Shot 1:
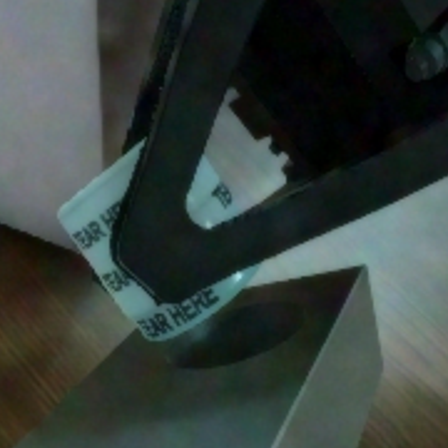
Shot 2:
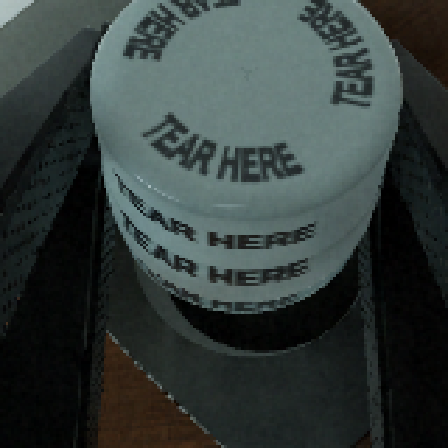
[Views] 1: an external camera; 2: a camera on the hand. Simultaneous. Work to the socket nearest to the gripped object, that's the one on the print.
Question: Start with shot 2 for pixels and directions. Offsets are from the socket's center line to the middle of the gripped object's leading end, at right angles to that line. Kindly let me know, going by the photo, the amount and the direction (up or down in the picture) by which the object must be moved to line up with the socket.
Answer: Down, 4.4 mm
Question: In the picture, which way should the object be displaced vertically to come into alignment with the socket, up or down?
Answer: Down
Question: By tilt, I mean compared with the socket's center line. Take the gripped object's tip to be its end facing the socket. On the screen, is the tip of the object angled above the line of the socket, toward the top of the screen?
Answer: No
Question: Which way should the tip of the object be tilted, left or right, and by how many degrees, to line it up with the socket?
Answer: Right, 7 degrees
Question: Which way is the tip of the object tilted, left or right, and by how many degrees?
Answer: Left, 7 degrees
